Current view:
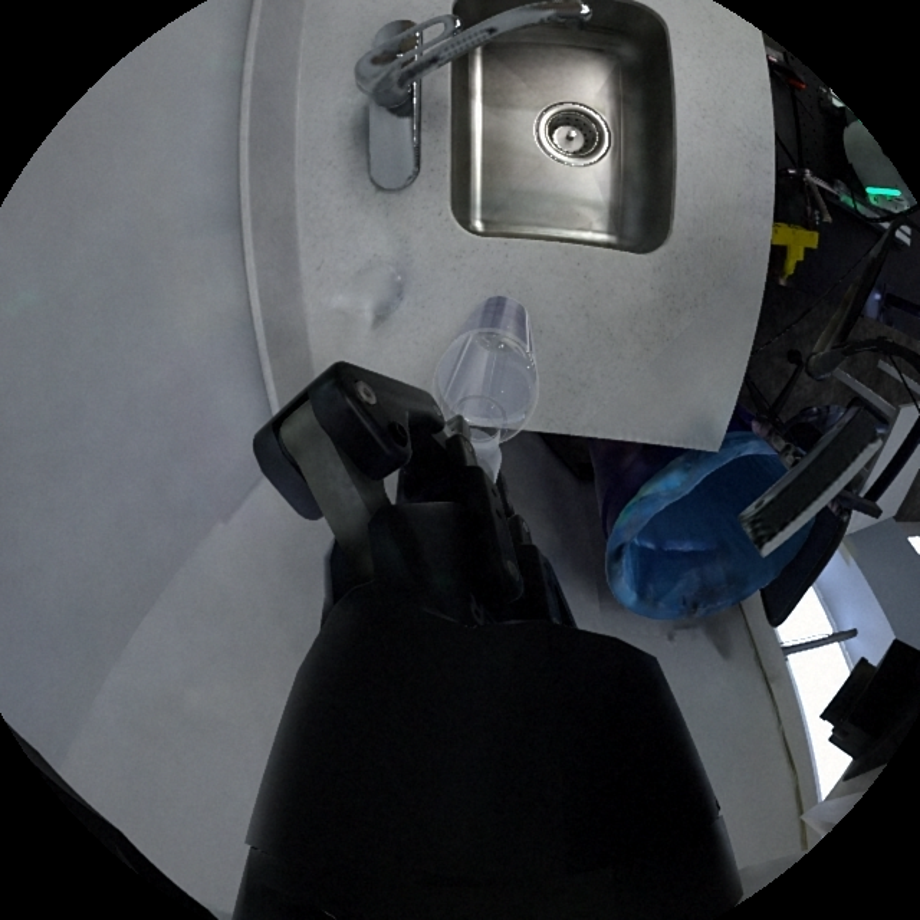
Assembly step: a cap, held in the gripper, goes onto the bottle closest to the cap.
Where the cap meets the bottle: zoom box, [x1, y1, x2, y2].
[390, 370, 540, 520]
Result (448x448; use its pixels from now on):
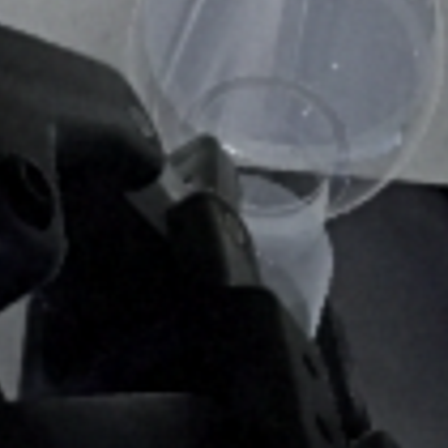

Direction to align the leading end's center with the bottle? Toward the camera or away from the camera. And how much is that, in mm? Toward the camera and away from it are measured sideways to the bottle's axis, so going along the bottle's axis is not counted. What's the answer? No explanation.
0 mm

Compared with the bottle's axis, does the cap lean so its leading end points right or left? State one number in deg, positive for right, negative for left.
6

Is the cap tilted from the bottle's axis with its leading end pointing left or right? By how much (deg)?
Right, 6°

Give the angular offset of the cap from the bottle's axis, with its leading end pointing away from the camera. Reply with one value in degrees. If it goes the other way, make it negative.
-3
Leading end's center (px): (241, 253)
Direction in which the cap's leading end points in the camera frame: [0.26, -0.56, 0.79]
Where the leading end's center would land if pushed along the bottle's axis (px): (262, 160)
